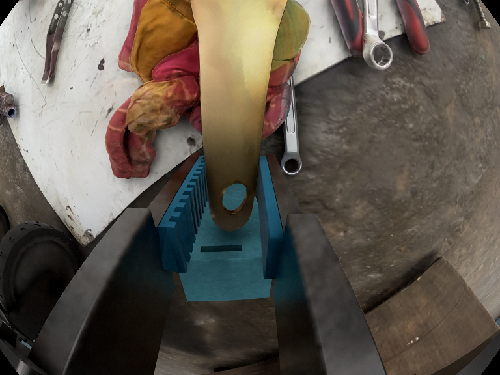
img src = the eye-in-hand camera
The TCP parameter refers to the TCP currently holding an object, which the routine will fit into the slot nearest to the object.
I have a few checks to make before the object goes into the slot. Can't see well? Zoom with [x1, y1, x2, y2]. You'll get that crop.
[140, 70, 350, 280]
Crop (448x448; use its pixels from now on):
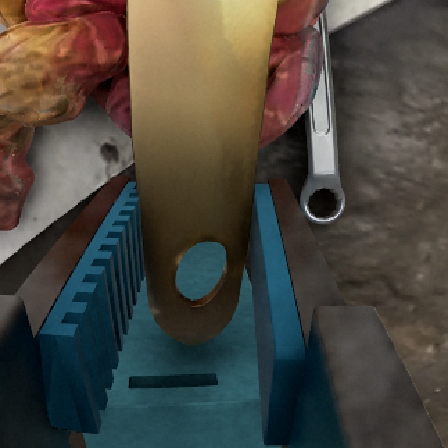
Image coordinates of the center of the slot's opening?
(172, 381)
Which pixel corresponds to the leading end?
(193, 342)
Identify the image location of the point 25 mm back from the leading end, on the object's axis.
(192, 236)
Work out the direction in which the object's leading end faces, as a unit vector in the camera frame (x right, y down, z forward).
[-0.04, 0.90, 0.44]
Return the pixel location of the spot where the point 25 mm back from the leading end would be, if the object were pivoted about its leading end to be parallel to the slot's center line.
(191, 234)
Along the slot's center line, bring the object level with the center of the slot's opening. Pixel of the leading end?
(194, 373)
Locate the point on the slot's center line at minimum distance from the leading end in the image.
(170, 349)
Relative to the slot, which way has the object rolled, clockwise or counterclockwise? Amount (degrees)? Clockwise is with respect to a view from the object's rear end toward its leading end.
2° counterclockwise
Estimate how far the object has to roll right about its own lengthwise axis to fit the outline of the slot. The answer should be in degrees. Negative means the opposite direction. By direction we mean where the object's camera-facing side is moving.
-2
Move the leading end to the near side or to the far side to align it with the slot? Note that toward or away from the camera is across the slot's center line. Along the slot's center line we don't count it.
Near side
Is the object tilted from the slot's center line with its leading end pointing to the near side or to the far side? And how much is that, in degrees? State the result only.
2° to the far side
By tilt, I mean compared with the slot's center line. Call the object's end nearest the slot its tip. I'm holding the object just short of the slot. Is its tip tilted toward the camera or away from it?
Away from the camera.
